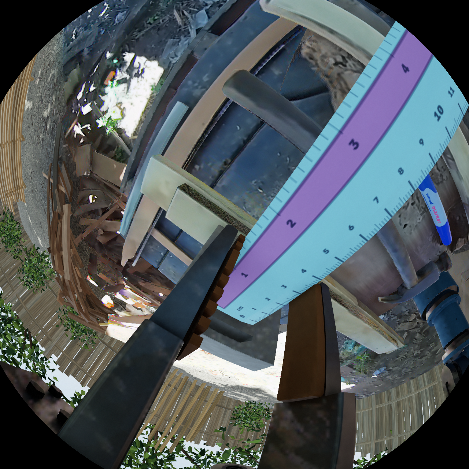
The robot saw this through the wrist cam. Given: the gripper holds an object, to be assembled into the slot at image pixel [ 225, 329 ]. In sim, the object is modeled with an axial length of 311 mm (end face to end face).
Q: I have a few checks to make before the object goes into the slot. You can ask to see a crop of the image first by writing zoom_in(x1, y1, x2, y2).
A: zoom_in(90, 110, 370, 390)
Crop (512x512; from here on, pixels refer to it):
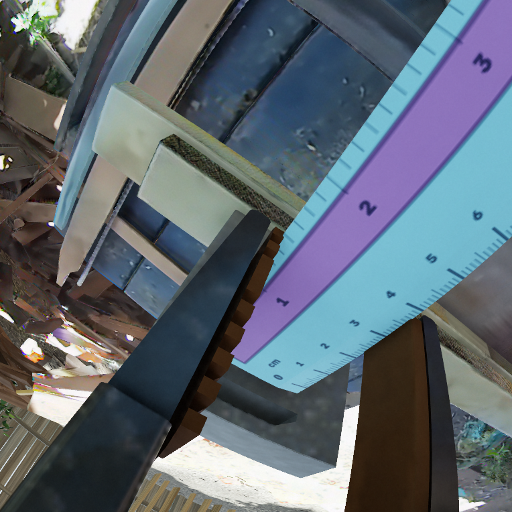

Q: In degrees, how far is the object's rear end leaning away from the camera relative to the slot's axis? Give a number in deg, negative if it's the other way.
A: -4

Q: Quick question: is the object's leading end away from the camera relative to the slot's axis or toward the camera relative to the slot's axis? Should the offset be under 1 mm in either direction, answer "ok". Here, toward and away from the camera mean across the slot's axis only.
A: toward

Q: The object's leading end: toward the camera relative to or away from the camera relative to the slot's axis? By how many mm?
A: 5 mm toward

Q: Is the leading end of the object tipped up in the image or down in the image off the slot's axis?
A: up

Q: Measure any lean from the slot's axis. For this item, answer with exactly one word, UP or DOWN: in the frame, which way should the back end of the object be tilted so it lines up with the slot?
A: UP

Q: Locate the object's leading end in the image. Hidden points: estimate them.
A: [250, 370]

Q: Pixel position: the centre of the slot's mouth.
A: [248, 401]

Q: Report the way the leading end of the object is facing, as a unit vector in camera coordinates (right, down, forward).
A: [-0.44, 0.65, 0.62]

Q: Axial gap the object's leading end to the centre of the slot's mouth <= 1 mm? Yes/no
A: no

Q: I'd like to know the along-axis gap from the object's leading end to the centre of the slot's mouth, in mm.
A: 19

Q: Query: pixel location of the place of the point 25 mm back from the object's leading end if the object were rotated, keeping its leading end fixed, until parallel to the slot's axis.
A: [303, 321]

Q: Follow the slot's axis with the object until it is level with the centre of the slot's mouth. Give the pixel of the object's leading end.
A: [223, 394]

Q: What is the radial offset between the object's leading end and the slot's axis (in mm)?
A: 8
